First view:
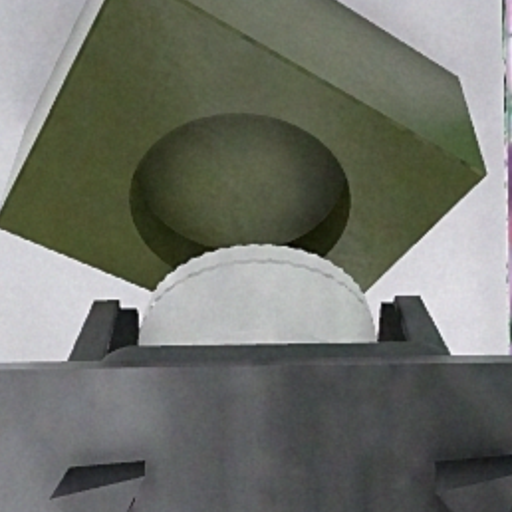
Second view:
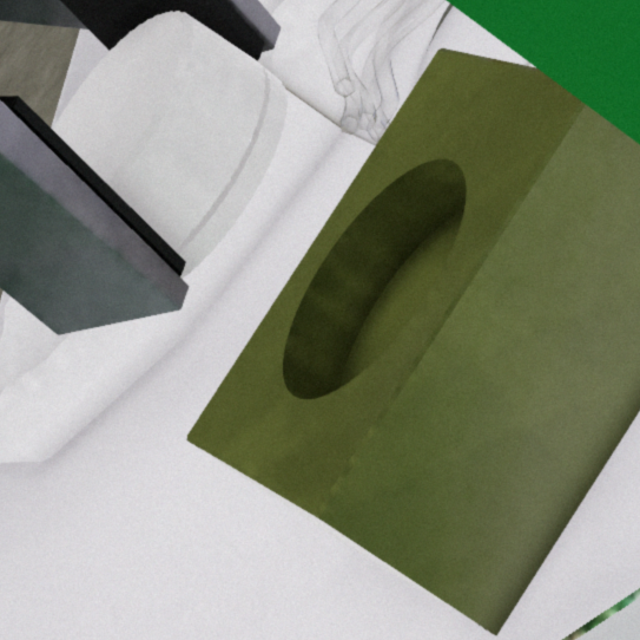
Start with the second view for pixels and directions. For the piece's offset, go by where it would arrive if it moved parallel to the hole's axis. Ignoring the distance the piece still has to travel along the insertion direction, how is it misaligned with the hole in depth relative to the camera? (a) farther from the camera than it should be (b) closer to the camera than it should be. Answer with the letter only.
b
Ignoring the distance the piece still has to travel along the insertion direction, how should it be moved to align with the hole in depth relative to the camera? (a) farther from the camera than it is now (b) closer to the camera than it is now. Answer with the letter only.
a
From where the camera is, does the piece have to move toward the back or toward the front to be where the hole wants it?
back
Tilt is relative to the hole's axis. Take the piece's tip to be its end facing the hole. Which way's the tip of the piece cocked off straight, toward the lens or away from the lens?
Away
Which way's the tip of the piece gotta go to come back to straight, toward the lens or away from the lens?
Toward
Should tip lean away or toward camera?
toward
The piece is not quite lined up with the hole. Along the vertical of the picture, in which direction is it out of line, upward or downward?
Downward
